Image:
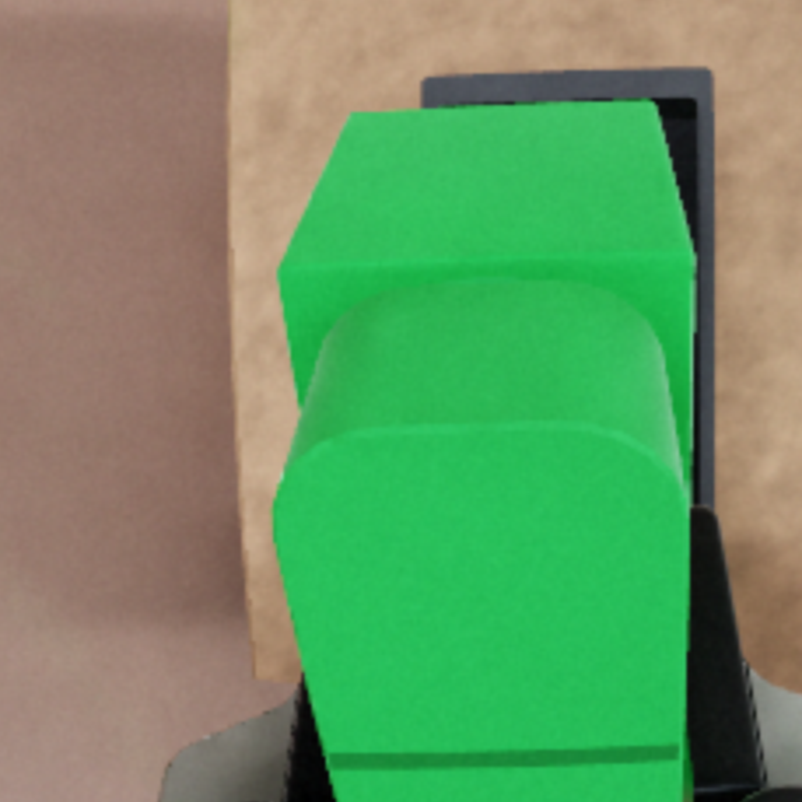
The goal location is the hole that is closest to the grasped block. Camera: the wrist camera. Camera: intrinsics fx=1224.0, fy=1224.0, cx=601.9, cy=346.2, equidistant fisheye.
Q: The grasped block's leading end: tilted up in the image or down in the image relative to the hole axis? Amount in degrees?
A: up, 24°
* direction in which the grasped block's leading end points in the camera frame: [-0.04, -0.49, 0.87]
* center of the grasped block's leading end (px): (516, 374)
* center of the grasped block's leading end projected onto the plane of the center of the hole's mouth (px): (567, 346)
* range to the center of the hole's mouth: 16.9 cm
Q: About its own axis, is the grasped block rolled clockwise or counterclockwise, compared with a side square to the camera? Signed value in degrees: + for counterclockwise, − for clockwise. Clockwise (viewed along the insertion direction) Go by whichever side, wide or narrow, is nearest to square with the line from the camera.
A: 5
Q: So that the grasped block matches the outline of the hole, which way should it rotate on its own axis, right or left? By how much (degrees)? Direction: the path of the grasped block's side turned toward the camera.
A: left, 1°
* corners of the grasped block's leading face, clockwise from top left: (346, 111), (656, 98), (656, 585), (407, 593)
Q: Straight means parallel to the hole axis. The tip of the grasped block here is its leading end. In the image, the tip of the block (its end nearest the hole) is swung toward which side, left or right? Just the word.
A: left
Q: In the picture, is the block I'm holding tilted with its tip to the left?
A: Yes
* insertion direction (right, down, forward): [0.14, -0.10, 0.98]
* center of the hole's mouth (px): (567, 347)
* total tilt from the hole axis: 26°
